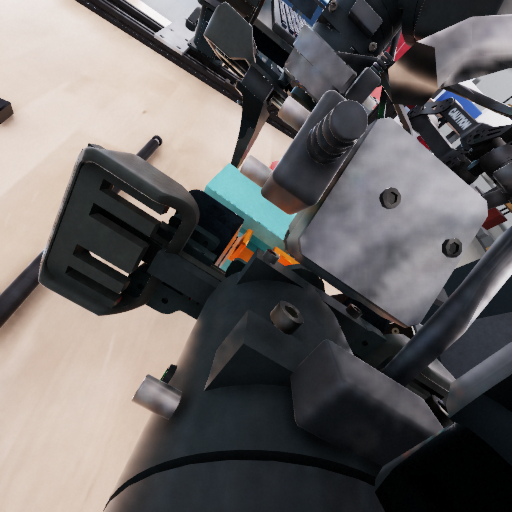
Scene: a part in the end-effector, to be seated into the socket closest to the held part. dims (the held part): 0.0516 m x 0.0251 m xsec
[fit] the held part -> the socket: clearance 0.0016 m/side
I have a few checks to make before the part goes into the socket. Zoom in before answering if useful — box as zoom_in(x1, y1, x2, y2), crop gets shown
zoom_in(190, 160, 340, 310)
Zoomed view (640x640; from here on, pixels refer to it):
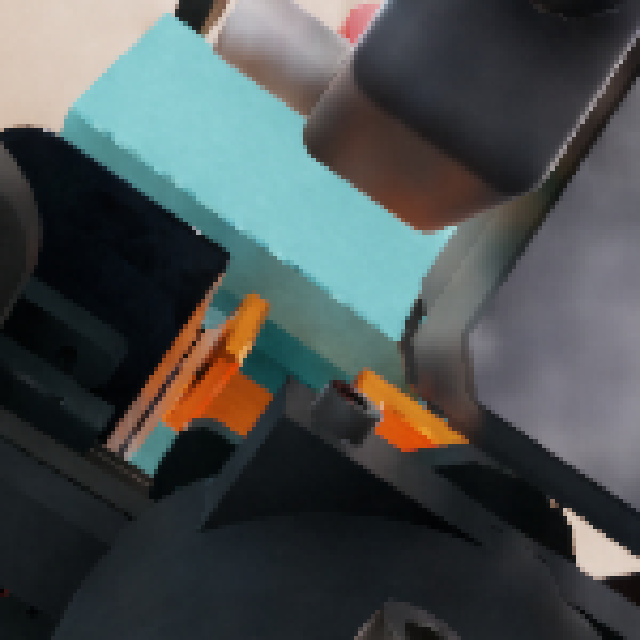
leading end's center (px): (333, 400)
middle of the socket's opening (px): (301, 403)
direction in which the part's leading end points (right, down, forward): [0.32, -0.67, 0.67]
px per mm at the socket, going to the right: 4.9
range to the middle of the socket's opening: 19.8 cm
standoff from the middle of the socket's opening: 0.30 cm
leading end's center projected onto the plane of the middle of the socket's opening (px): (337, 390)
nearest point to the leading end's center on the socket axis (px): (296, 413)
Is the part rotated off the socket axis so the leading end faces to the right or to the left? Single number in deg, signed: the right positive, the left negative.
-0.5
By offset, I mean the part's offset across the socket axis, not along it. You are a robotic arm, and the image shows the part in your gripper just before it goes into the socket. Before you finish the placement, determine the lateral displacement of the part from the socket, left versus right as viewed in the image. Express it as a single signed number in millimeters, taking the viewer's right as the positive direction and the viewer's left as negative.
+5.5 mm
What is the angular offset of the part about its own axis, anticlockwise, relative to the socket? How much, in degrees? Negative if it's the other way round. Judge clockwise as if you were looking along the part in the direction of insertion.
0.4
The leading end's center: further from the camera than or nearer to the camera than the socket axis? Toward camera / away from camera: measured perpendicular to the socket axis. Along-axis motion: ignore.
nearer
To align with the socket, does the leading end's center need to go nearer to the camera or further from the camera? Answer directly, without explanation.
further
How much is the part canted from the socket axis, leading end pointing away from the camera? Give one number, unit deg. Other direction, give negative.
0.4
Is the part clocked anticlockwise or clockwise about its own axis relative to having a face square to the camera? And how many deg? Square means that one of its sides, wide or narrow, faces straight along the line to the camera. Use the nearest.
clockwise, 15.9°
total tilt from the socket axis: 0.6°
